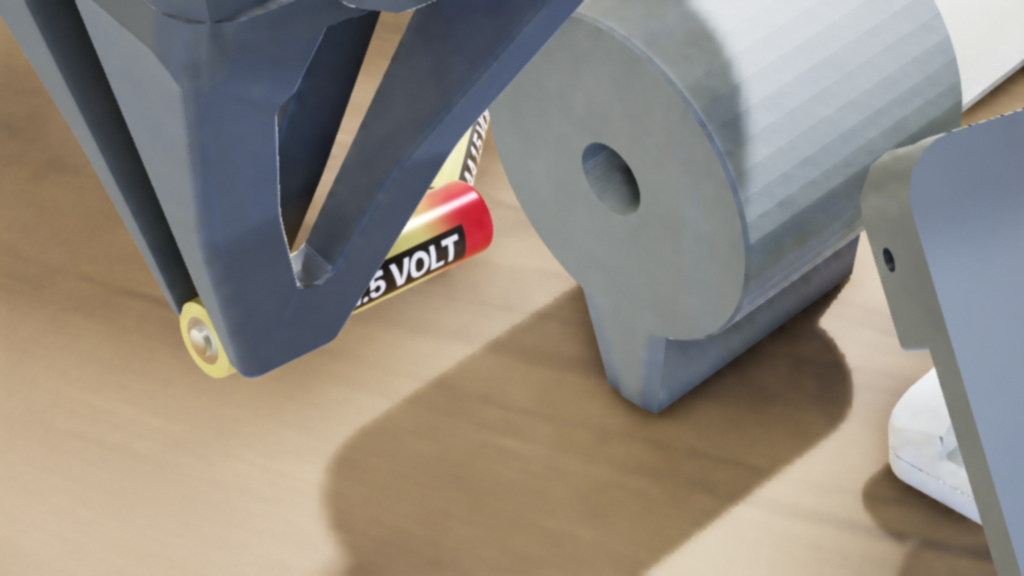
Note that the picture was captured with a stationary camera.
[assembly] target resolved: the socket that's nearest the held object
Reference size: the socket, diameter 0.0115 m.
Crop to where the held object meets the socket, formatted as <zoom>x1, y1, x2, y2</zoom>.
<zoom>360, 10, 740, 390</zoom>
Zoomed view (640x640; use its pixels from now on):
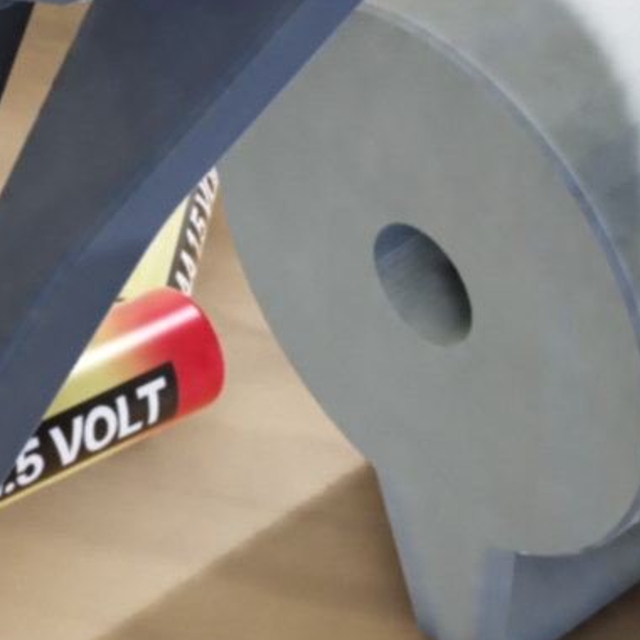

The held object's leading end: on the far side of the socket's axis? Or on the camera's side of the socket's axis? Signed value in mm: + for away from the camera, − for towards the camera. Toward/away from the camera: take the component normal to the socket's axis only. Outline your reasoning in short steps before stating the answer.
Leading end at x=184, y=345, socket at x=422, y=285
Gap along the axis ≈ 24.8 mm
Pushed straight in, it lands at x=410, y=202
Its miss has a component of 34.8 px towards the camera
Scale that way ≈ 6.51 px/mm
Offset = 34.8 / 6.51 = 5.3 mm
Final answer: -5.3

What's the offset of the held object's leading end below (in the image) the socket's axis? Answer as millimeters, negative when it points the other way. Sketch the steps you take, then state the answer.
Leading end at x=184, y=345, socket at x=422, y=285
Gap along the axis ≈ 24.8 mm
Pushed straight in, it lands at x=410, y=202
Its miss has a component of 76.2 px up in the image
Scale that way ≈ 12.23 px/mm
Offset = 76.2 / 12.23 = 6.2 mm
Final answer: -6.2

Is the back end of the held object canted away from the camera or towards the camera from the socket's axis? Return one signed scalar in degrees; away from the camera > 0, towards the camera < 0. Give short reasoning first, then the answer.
If it were straight, the held object would be seen about 61° from end-on
It's seen about 56° from end-on
Its back end leans 61 - 56 = 5° towards the camera, so its leading end points away from the camera
Final answer: -5

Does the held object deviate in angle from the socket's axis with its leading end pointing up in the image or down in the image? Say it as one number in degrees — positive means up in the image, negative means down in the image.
-6

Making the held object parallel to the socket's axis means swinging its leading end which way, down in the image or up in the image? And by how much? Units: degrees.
Up, 6°

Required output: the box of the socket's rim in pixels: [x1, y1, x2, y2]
[374, 223, 471, 347]

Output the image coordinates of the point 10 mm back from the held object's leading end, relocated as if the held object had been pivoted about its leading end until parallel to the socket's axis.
x=88, y=405
